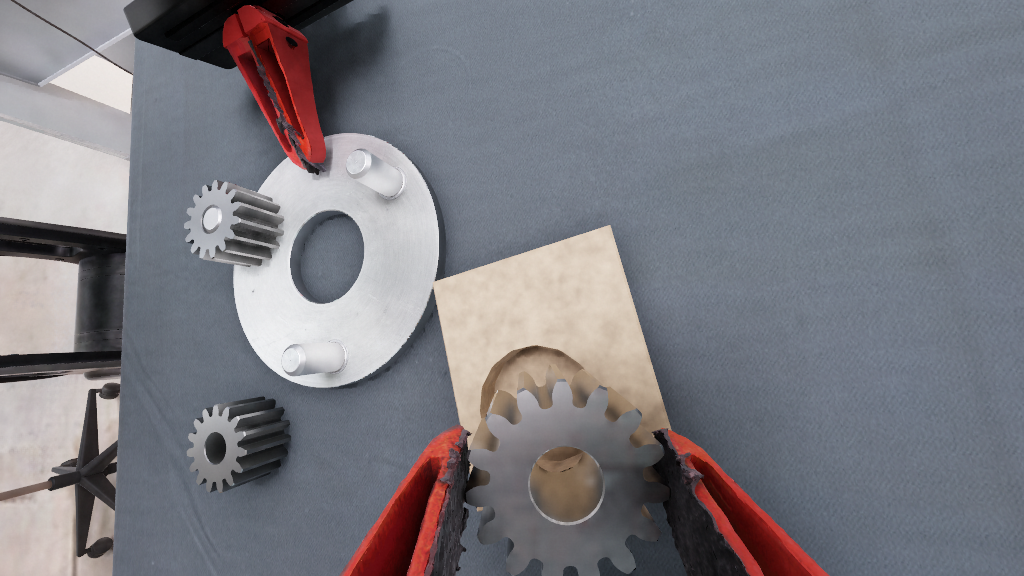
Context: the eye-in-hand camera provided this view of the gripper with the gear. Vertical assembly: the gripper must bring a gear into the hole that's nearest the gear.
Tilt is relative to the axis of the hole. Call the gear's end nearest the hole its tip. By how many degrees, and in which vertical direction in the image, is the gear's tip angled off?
2.1° up
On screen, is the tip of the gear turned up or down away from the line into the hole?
up
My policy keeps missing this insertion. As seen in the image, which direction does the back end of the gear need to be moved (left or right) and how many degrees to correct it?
Left, 16.7 degrees
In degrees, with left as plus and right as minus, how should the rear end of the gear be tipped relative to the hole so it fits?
+16.7°
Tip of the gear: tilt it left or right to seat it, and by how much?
Right by 16.7°
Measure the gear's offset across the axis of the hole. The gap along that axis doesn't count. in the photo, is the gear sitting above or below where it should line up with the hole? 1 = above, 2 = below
2
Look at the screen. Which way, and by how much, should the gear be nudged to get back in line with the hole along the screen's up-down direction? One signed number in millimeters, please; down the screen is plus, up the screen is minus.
-3.3 mm
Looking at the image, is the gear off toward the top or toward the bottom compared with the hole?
It's off toward the bottom of the image.
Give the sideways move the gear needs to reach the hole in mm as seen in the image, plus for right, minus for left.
-12.3 mm
